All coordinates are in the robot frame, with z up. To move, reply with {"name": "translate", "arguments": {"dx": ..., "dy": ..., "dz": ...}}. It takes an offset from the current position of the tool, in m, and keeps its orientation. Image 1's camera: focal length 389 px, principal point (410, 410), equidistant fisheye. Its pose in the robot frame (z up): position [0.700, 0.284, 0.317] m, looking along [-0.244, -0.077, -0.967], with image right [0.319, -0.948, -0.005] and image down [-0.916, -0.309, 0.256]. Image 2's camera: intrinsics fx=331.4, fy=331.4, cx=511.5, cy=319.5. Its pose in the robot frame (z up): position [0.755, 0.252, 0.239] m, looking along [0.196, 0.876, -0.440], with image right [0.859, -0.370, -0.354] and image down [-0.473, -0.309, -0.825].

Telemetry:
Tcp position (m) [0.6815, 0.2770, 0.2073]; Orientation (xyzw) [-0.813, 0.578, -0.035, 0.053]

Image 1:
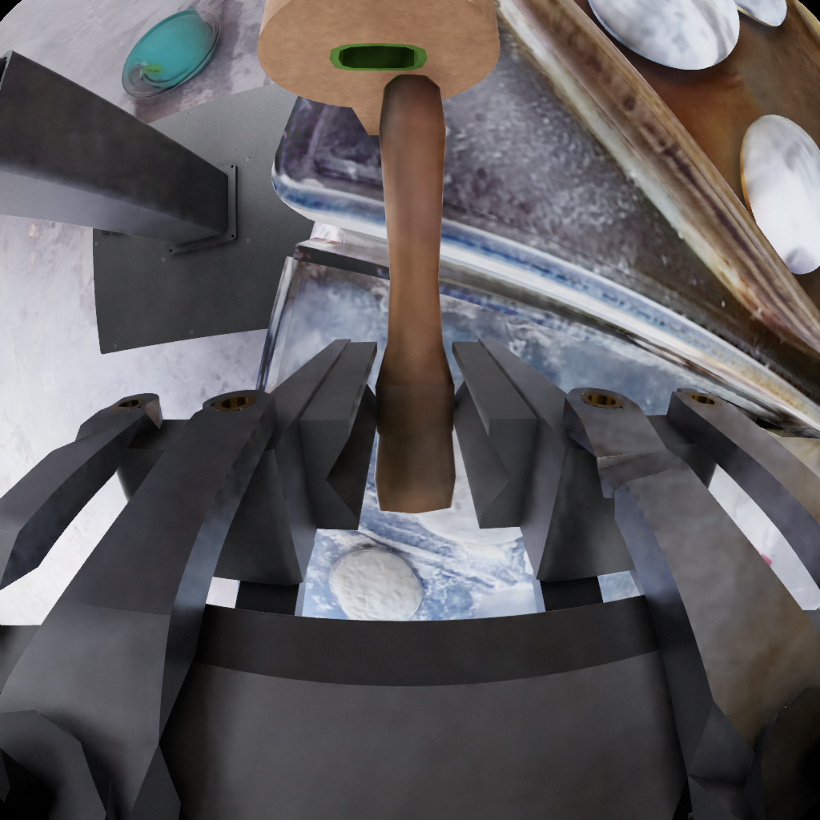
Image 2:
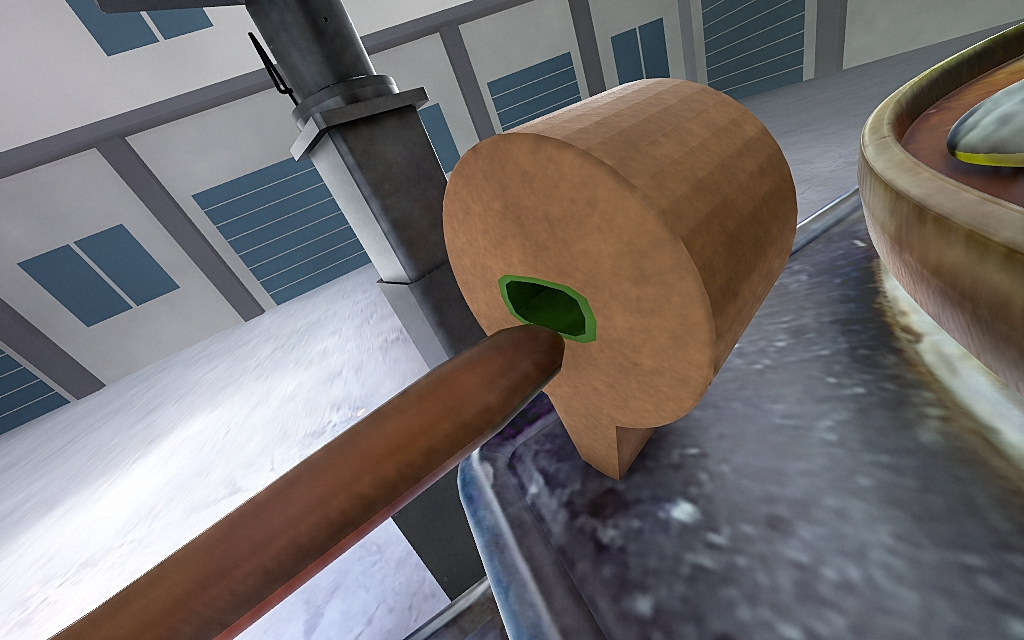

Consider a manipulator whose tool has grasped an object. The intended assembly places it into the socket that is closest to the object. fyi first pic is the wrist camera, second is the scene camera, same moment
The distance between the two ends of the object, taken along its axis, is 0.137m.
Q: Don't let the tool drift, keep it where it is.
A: {"name": "translate", "arguments": {"dx": 0.0000, "dy": 0.0000, "dz": 0.0000}}
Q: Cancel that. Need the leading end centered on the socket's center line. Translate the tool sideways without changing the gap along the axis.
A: {"name": "translate", "arguments": {"dx": -0.0035, "dy": 0.0101, "dz": -0.0007}}
